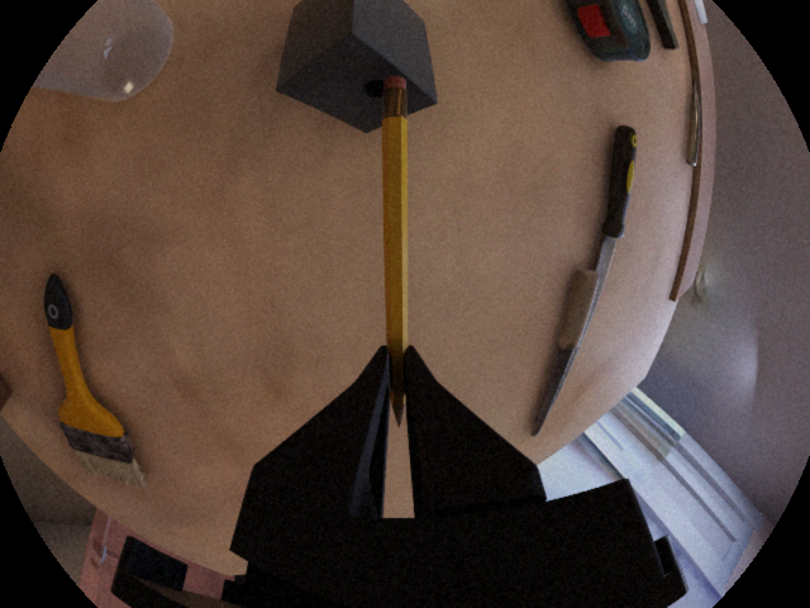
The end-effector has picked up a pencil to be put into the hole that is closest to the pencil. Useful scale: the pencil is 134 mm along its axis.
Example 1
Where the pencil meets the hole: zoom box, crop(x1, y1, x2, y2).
crop(330, 20, 480, 170)
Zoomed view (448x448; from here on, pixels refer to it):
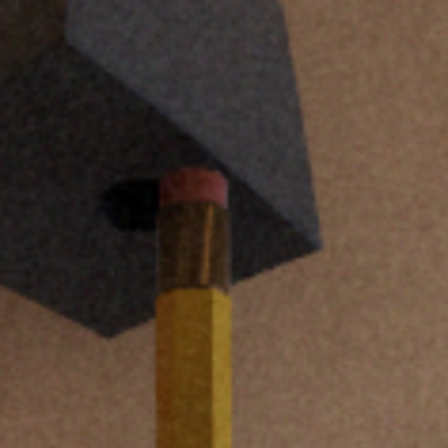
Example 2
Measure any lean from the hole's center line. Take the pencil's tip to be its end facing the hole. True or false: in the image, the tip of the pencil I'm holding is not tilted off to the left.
True
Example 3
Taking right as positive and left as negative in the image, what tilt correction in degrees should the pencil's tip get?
-3°
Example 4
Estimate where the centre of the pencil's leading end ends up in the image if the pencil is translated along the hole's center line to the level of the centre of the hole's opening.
[190, 152]
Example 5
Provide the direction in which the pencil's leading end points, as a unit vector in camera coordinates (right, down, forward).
[-0.01, -0.93, -0.37]
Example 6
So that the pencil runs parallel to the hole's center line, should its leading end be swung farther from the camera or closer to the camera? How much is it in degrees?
20° farther
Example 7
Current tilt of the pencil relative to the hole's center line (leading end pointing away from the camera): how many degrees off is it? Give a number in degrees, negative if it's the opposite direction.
-20
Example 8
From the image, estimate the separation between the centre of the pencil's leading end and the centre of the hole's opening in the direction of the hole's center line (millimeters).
4.2
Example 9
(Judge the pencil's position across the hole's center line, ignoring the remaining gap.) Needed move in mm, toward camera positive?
-9.3 mm
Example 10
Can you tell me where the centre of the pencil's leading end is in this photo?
[192, 178]
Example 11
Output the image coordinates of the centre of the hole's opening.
[143, 205]
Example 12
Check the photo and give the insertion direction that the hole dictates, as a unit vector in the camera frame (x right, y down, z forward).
[-0.07, -1.00, -0.02]
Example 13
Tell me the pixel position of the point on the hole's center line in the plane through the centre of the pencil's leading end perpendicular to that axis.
[144, 231]
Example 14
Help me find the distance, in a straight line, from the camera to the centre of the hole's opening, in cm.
11.3 cm
